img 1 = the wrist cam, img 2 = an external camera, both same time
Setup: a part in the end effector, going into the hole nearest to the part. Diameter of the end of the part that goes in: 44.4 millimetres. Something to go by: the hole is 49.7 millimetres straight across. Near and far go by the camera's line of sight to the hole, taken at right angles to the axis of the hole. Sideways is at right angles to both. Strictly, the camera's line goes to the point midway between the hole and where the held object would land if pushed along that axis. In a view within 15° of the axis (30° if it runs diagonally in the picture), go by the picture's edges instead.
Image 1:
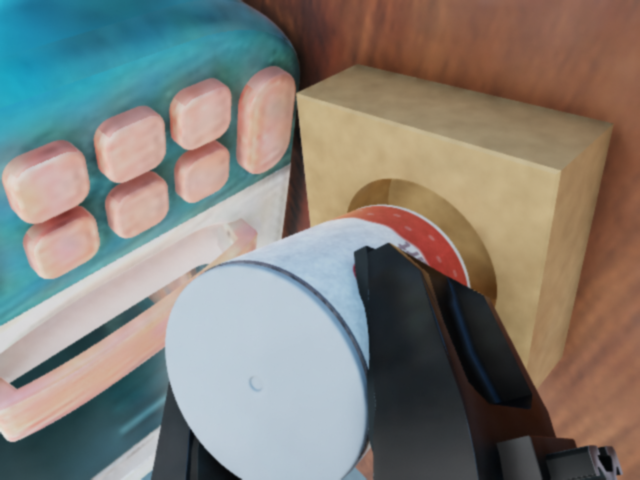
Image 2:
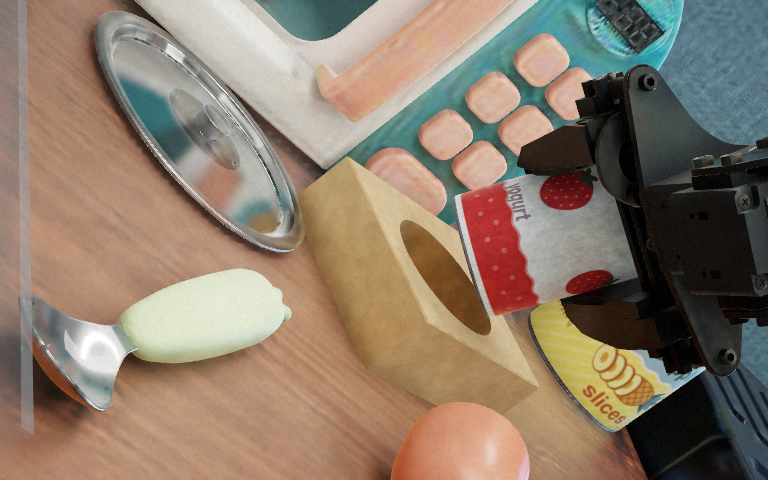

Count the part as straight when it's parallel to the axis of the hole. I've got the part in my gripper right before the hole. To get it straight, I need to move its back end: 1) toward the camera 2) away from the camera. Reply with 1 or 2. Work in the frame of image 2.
1
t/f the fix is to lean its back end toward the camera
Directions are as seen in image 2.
true
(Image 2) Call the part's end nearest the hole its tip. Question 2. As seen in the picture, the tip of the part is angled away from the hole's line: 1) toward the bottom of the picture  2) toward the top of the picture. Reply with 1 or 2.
2
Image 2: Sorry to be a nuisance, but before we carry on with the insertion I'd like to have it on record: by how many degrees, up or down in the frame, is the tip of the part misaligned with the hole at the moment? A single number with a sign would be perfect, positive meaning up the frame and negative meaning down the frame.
+21.2°
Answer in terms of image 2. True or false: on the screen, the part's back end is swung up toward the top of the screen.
False
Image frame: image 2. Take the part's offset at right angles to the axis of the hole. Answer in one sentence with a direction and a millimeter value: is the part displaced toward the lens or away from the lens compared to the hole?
It is displaced 1 mm toward the lens.
